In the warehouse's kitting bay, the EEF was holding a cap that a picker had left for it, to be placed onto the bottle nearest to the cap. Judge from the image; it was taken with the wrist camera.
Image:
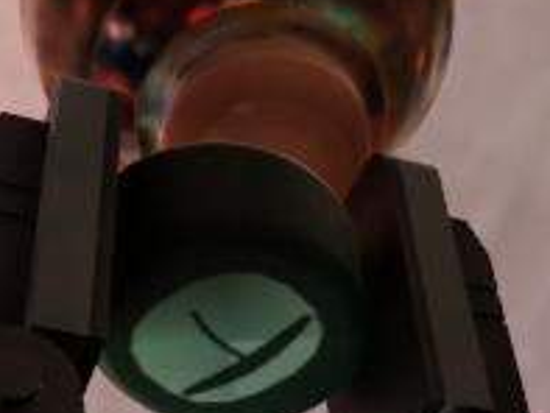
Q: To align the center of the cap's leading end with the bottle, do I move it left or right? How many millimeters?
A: 7.3 mm right
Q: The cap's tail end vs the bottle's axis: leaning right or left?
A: Left
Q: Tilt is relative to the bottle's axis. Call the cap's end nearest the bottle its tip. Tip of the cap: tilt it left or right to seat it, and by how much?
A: Left by 3°
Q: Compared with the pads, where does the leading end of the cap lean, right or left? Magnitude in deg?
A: 1° right
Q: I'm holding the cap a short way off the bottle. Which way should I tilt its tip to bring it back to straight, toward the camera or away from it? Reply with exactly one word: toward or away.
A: away
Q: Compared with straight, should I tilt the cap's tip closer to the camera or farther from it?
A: Farther from the camera.
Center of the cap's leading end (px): [219, 241]
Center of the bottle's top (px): [272, 178]
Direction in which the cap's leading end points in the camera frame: [-0.06, -0.68, 0.73]
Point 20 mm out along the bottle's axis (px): [292, 272]
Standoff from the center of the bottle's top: 12.2 mm
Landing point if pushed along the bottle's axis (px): [212, 186]
